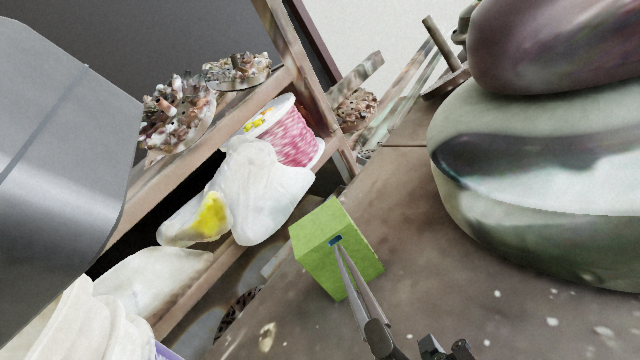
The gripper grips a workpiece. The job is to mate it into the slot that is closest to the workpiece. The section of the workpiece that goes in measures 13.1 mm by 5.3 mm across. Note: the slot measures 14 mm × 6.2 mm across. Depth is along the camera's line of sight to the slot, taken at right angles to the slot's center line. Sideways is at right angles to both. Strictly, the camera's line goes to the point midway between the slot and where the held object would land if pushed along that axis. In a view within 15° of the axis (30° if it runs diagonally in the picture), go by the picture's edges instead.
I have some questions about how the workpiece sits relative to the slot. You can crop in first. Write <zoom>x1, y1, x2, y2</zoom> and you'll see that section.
<zoom>280, 210, 380, 310</zoom>
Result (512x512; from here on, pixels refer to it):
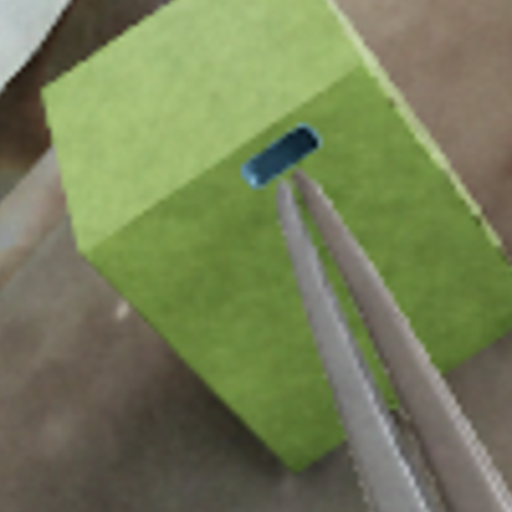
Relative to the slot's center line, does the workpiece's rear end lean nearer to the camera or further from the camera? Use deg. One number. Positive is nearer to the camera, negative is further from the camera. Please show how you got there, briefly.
Leading end at (289, 180)
50 mm back along its center line: (400, 416)
If it were straight, that would be at (393, 400)
The difference has a component of 19.1 px further from the camera
At about 4.89 px/mm, that's 19.1 / 4.89 = 3.9 mm
Its rear end leans asin(3.9 / 50) = 4° that way, so its leading end points nearer to the camera
=> -4
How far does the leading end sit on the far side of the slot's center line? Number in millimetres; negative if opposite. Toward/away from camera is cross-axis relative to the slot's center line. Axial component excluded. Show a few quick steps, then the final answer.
Leading end at (289, 180), slot at (280, 156)
Gap along the axis ≈ 9.2 mm
Pushed straight in, it lands at (274, 148)
Its miss has a component of 9.1 px nearer to the camera
Scale that way ≈ 4.39 px/mm
Offset = 9.1 / 4.39 = 2.1 mm
=> -2.1
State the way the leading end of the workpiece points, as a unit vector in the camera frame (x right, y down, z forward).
[-0.26, -0.46, 0.85]
